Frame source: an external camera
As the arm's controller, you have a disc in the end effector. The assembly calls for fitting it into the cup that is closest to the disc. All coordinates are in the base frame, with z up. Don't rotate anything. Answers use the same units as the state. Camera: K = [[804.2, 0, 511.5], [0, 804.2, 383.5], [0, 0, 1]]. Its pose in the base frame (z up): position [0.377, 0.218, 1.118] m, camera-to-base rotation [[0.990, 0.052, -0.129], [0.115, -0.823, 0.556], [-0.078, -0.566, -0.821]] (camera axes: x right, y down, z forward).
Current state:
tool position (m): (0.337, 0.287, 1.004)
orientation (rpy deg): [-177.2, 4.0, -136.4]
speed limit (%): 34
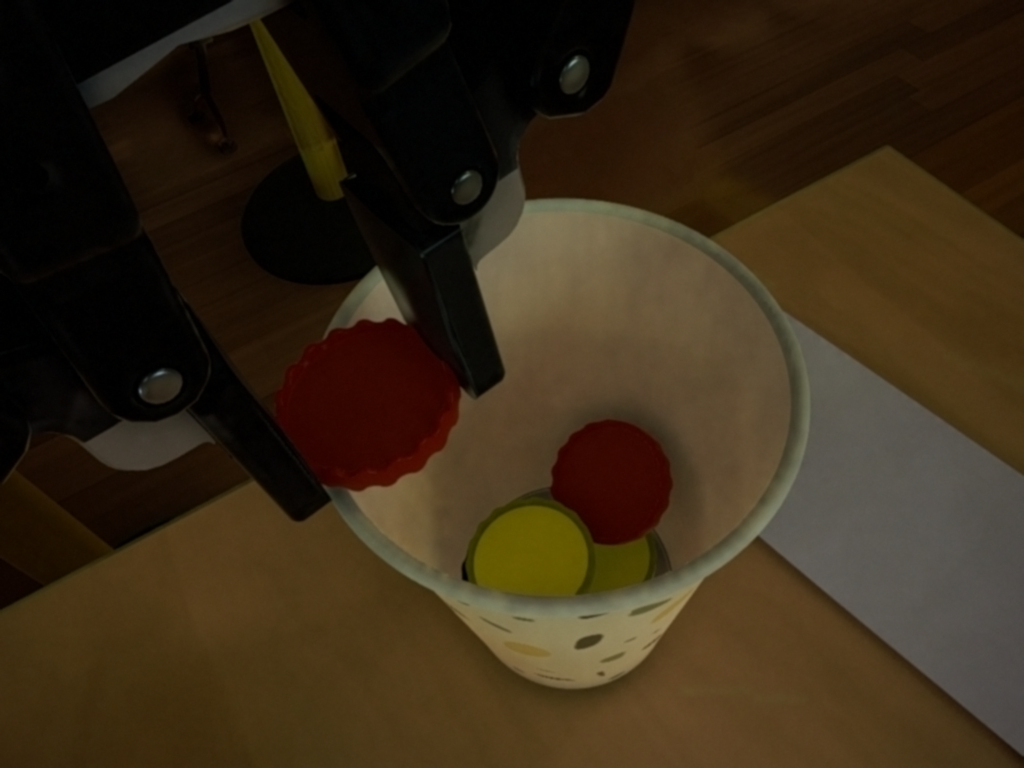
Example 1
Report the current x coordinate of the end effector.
0.337 m
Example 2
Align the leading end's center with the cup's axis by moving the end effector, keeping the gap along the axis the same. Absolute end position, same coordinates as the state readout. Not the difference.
(0.367, 0.299, 1.004)
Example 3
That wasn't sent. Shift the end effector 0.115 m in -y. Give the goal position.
(0.337, 0.172, 1.004)
